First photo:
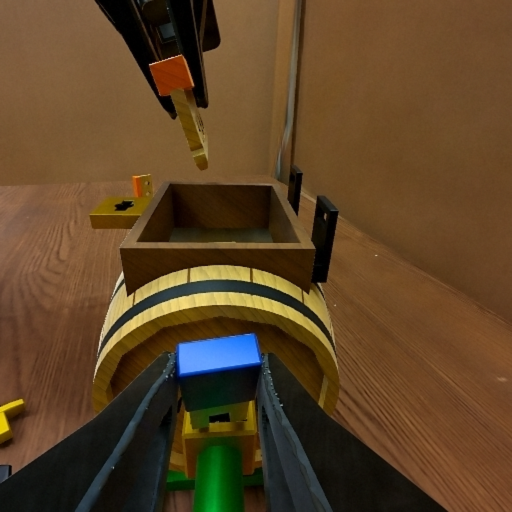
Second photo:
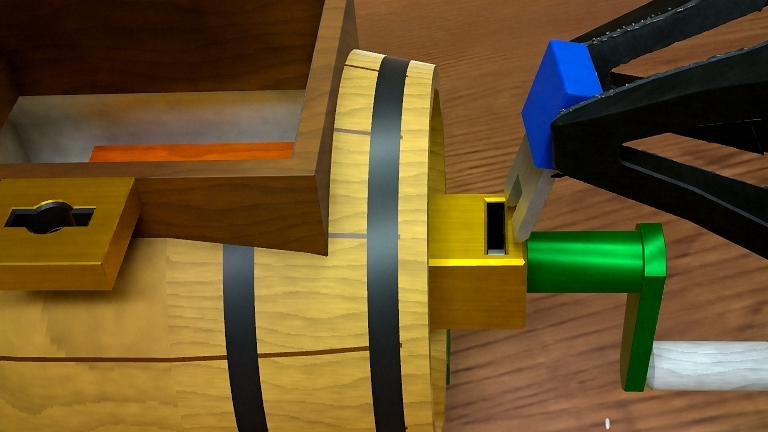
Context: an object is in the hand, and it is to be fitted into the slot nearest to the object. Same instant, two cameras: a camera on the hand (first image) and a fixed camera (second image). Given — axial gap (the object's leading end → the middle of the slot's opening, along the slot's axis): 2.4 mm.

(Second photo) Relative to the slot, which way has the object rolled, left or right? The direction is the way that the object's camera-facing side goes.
Right
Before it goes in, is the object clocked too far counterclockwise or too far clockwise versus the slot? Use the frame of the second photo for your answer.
counterclockwise
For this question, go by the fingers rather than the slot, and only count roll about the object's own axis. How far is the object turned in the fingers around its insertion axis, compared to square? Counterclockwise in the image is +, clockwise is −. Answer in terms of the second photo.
10°
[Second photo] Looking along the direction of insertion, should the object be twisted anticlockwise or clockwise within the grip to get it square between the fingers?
clockwise
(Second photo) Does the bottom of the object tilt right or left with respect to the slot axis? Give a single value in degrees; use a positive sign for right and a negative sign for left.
-17
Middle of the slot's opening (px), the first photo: (220, 415)
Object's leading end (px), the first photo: (219, 421)
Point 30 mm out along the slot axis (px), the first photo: (219, 358)
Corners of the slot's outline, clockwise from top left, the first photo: (192, 410), (246, 407), (247, 420), (191, 423)
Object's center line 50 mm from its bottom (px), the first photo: (219, 354)
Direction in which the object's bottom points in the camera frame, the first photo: [-0.08, 0.72, 0.69]
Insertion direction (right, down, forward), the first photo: [-0.05, 0.89, 0.46]
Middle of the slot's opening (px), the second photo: (495, 225)
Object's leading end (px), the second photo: (512, 219)
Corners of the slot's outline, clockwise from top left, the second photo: (485, 199), (505, 198), (506, 253), (486, 253)
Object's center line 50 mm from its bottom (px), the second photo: (576, 69)
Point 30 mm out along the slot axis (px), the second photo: (495, 138)
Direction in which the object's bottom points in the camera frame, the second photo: [-0.22, 0.71, 0.67]
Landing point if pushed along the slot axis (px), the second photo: (512, 225)
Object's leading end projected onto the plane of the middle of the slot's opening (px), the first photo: (219, 425)
